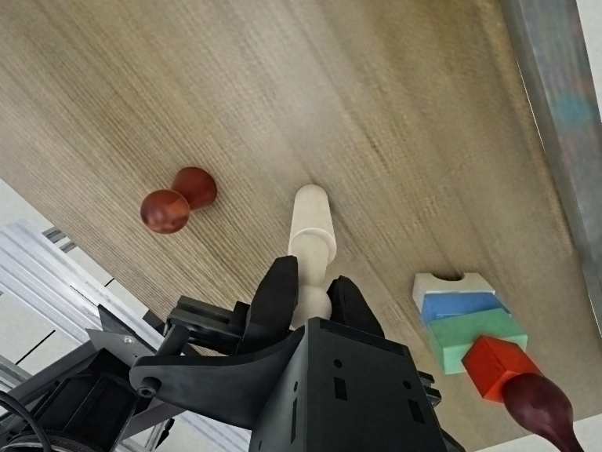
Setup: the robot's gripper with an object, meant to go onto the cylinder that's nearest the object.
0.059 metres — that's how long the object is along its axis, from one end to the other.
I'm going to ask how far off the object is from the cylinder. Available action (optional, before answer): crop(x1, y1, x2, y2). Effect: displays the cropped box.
crop(270, 190, 410, 330)
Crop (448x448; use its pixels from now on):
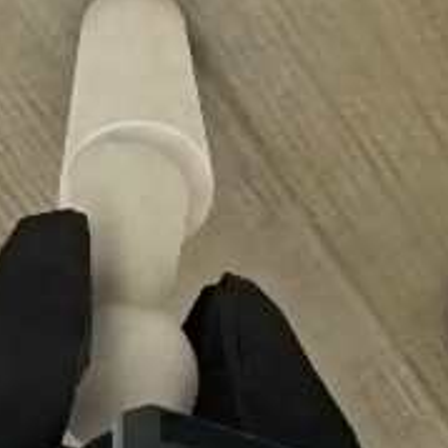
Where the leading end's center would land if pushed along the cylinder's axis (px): (123, 192)
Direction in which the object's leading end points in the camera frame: [0.03, -0.43, 0.90]
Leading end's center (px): (123, 196)
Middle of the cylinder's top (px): (136, 193)
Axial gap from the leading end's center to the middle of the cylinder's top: 1 mm
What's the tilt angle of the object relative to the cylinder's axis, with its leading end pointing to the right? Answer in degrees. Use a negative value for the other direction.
0.0
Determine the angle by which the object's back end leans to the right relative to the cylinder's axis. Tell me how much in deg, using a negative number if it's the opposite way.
0.0
